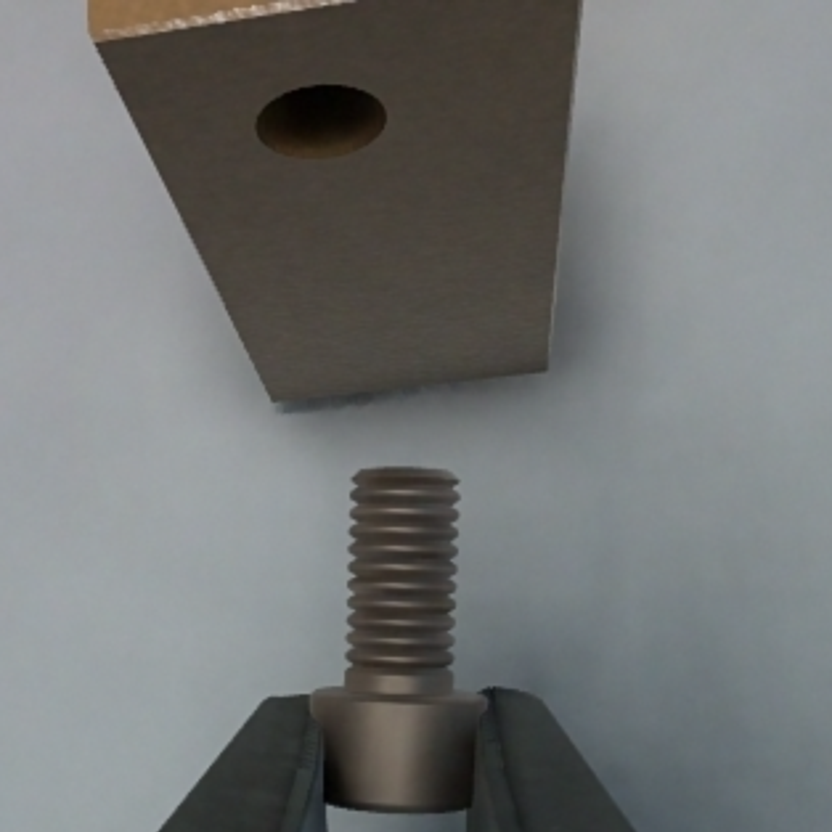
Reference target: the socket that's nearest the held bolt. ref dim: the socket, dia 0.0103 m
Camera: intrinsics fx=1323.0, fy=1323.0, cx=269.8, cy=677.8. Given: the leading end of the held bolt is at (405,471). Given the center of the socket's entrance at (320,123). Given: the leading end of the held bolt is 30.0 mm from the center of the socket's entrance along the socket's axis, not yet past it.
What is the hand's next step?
Swing the held bolt's rear end 5° right and 12° toward the camera, pivoting on its leading end. Shift the held bolt 4.6 mm left and 3.9 mm away from the camera. Then push it straight in.
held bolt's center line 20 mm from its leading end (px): (397,746)
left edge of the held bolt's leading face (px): (350,470)
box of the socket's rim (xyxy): [254, 84, 387, 159]
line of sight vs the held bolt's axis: 85°
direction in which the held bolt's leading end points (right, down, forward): [0.02, -1.00, -0.07]
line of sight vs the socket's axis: 59°
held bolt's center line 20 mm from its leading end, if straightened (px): (424,747)
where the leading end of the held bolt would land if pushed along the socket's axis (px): (379,88)
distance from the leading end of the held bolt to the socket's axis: 6.1 mm
